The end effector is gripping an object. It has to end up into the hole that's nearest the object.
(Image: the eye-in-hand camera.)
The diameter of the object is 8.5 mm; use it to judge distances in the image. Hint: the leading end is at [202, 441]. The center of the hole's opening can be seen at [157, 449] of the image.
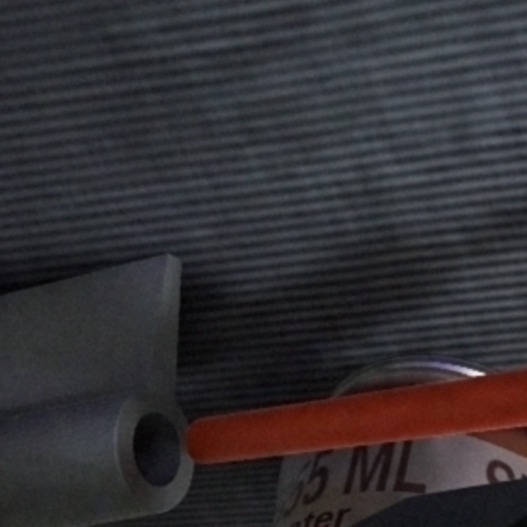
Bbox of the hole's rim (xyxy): [132, 411, 180, 487]
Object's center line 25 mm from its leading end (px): [293, 428]
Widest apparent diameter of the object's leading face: 46 px
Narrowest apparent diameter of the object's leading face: 37 px
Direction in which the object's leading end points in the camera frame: [-0.80, 0.19, 0.57]
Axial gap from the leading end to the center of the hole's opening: 8.5 mm
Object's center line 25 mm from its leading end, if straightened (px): [320, 418]
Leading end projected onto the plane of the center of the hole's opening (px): [164, 448]
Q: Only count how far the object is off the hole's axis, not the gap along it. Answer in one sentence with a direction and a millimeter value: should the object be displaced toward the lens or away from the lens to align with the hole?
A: It should be displaced 2.2 mm toward the lens.
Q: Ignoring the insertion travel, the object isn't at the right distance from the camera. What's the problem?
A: It's too far from the camera.
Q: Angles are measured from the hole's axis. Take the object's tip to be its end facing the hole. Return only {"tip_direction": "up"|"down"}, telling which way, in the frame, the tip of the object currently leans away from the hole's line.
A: {"tip_direction": "up"}
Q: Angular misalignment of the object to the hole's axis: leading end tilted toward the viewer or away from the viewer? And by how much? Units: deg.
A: 18.2° away
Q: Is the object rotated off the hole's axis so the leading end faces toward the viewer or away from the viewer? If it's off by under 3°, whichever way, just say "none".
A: Away
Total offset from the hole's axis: 2.2 mm
